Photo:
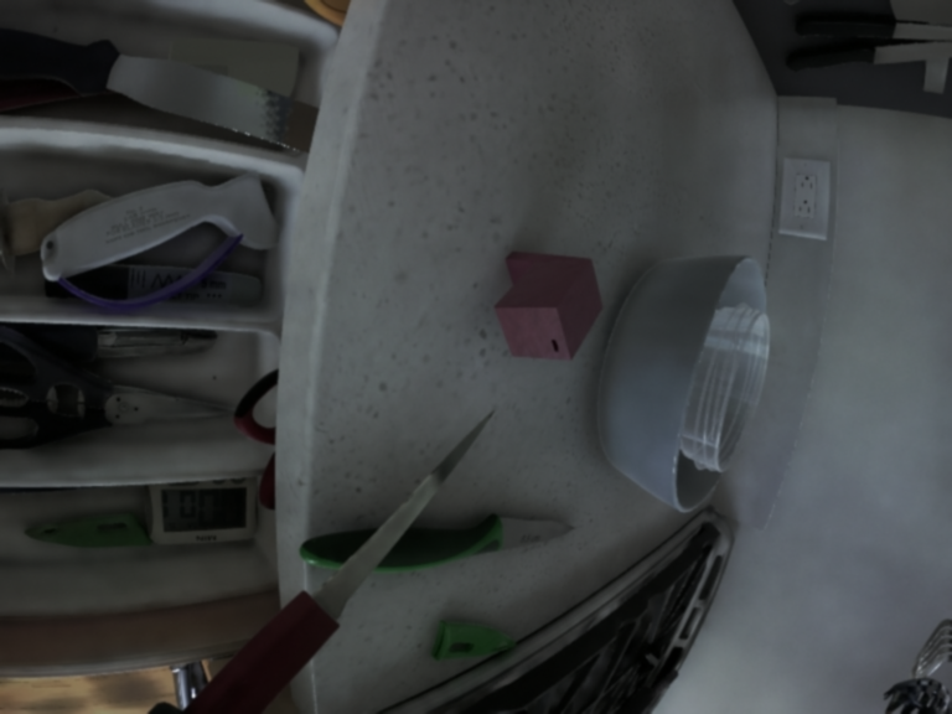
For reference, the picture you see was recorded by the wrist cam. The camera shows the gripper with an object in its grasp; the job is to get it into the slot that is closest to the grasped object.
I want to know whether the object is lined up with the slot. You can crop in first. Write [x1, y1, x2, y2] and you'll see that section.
[420, 280, 610, 470]
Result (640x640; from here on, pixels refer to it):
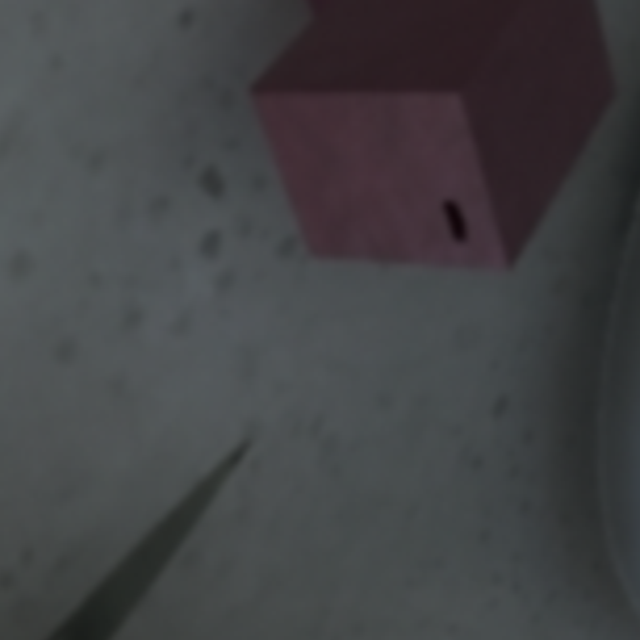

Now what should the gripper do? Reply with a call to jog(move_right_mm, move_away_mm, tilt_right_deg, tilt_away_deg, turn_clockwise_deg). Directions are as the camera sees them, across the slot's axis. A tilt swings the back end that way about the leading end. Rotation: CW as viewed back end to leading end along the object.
jog(4.4, -5.1, 3, -2, 0)
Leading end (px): (251, 436)
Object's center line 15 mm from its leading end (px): (159, 547)
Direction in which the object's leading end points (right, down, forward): [0.56, -0.59, 0.58]
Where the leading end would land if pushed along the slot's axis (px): (403, 225)
